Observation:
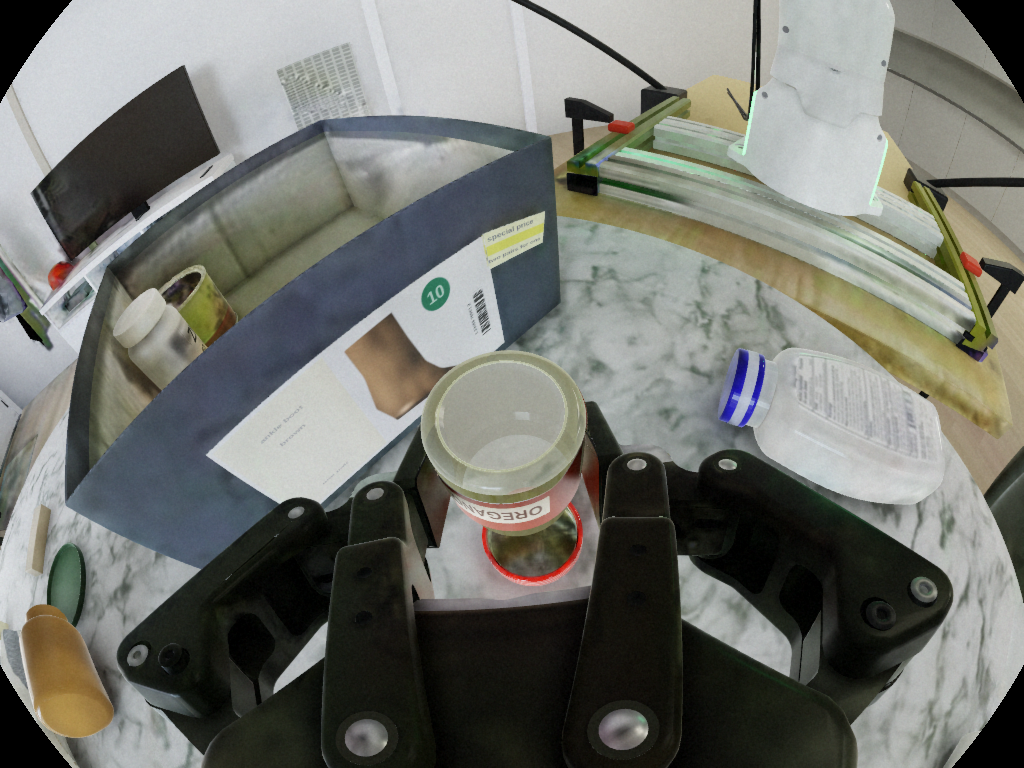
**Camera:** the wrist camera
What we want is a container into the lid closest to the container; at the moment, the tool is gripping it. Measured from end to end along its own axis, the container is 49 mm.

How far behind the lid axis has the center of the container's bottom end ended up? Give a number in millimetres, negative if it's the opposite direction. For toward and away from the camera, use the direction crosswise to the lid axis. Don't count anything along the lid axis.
9.1
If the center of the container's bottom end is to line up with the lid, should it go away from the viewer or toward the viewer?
toward
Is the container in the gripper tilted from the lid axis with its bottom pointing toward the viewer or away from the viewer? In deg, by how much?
0 deg
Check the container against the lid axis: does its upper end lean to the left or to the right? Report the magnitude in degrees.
1 deg right
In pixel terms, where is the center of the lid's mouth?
(531, 532)
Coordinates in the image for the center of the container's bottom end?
(517, 482)
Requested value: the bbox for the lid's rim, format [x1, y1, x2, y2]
[486, 489, 578, 577]
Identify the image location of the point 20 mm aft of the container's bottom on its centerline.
(511, 459)
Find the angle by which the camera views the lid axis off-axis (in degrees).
16
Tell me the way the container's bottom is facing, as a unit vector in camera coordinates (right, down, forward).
[0.10, 0.59, 0.80]
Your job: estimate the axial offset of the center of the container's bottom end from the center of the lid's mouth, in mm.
35.4
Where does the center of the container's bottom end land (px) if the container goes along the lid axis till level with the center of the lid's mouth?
(526, 513)
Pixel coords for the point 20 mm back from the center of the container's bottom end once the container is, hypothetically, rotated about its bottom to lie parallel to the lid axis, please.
(510, 458)
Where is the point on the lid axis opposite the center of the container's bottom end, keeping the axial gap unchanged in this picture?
(523, 505)
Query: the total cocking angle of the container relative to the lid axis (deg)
1
